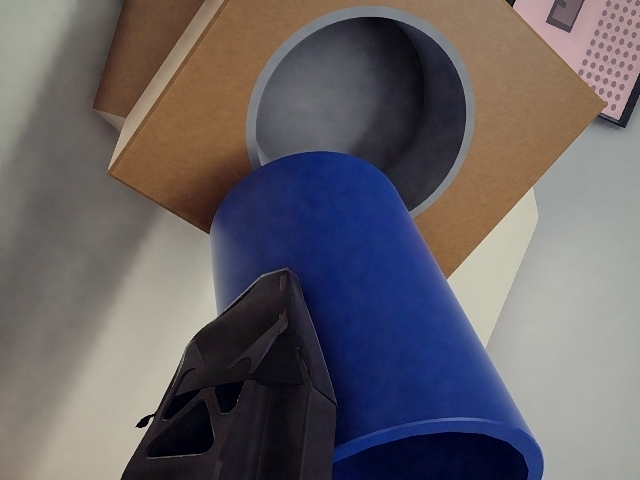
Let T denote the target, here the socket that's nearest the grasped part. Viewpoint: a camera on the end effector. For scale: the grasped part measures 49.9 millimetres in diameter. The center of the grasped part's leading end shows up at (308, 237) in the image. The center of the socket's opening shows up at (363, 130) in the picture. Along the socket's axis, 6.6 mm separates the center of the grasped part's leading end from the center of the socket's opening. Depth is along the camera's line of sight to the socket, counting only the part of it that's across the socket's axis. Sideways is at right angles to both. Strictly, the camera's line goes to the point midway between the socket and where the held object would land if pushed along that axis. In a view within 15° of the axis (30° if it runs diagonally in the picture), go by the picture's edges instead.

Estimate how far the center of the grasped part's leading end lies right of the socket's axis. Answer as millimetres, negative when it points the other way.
-25

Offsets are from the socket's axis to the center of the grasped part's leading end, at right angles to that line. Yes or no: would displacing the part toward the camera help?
Yes

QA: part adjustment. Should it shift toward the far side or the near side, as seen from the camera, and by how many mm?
Near side, 15 mm

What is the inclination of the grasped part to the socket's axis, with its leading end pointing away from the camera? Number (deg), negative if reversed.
-11

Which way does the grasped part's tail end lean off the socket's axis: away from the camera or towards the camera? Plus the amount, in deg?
Away, 11°
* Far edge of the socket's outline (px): (405, 214)
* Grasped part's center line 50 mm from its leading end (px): (359, 395)
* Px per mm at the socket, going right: 4.0
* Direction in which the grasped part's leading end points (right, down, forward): [-0.21, -0.61, 0.76]
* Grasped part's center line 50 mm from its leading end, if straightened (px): (354, 358)
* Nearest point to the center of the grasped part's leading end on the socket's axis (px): (370, 138)
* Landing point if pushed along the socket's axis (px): (304, 226)
